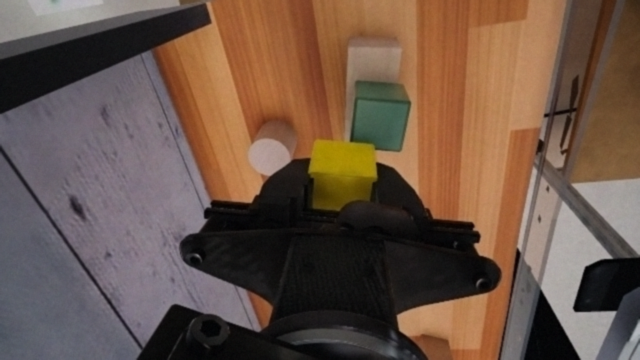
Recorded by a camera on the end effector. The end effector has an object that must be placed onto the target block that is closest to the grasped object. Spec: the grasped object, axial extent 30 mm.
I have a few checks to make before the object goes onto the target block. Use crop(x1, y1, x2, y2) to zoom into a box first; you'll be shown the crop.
crop(220, 40, 440, 260)
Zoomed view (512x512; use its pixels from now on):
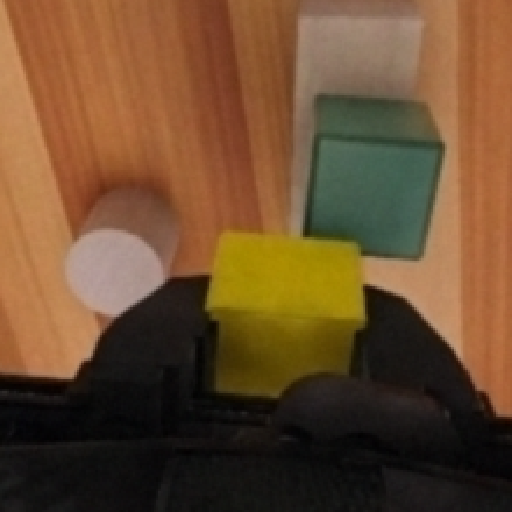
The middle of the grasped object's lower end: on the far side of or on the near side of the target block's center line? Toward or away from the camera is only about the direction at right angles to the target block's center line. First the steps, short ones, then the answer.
Leading end at (284, 292), target block at (370, 201)
Gap along the axis ≈ 15.3 mm
Pushed straight on, it lands at (286, 259)
Its miss has a component of 54.8 px to the far side
Scale that way ≈ 4.03 px/mm
Offset = 54.8 / 4.03 = 13.6 mm
Answer: far side
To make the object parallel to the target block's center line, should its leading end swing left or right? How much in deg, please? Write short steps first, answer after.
Leading end at (284, 292)
30 mm back along its center line: (279, 375)
If it were straight, that would be at (278, 373)
The difference has a component of 0.5 px right
At about 5.43 px/mm, that's 0.5 / 5.43 = 0.1 mm
Its tail end leans asin(0.1 / 30) = 0° that way
Answer: 0°
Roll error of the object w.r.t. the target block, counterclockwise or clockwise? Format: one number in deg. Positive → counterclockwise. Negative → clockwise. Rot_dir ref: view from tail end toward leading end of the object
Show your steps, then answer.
Across its leading end, its midline runs from (218, 286) to (351, 297)
Matched to the target block, that would run from (218, 286) to (351, 297)
So it's rolled about 0°
Answer: 0
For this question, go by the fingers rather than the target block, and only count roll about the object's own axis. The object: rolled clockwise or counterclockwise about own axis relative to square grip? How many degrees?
clockwise, 1°
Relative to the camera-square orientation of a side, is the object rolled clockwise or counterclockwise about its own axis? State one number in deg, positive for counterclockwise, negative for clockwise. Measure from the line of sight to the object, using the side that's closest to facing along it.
-2
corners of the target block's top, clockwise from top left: (313, 133), (447, 144), (423, 263), (300, 253)
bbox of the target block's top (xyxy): [300, 133, 447, 263]
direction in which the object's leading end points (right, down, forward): [0.08, -0.55, 0.83]
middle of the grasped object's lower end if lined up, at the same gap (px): (374, 231)
